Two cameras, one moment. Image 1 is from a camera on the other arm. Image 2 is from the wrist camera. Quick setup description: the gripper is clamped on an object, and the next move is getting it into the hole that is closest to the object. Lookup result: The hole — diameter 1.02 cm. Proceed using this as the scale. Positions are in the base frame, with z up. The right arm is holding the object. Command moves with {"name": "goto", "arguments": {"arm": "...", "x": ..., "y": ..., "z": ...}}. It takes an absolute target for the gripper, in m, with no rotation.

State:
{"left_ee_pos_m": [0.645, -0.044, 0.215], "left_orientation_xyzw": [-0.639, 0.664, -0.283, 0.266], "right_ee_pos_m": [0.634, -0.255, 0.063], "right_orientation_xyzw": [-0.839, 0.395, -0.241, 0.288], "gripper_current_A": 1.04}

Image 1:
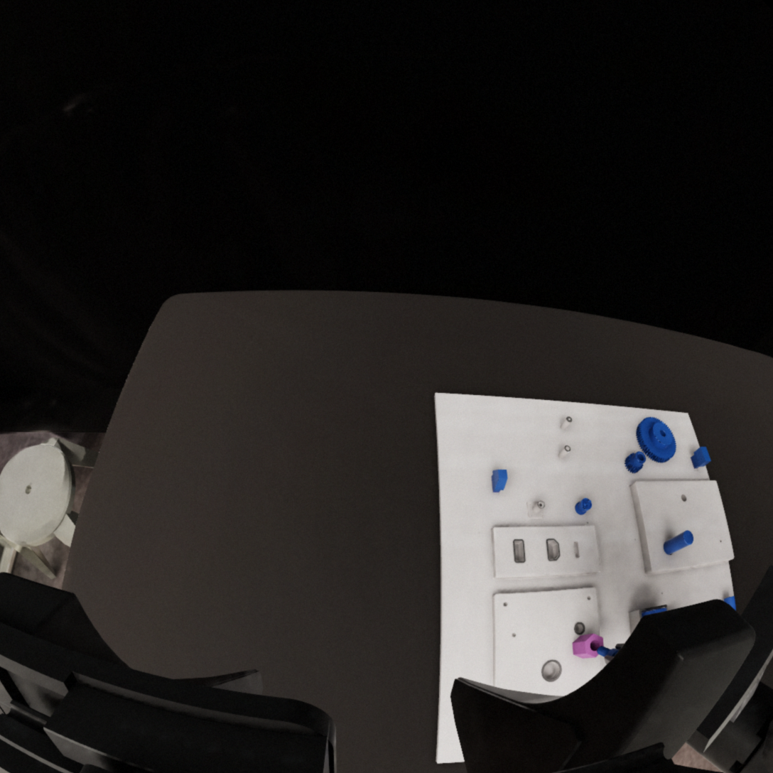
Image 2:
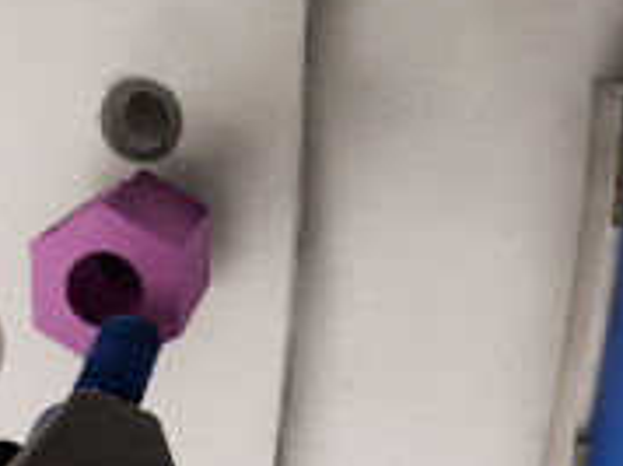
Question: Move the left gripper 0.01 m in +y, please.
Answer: {"name": "goto", "arguments": {"arm": "left", "x": 0.645, "y": -0.034, "z": 0.215}}
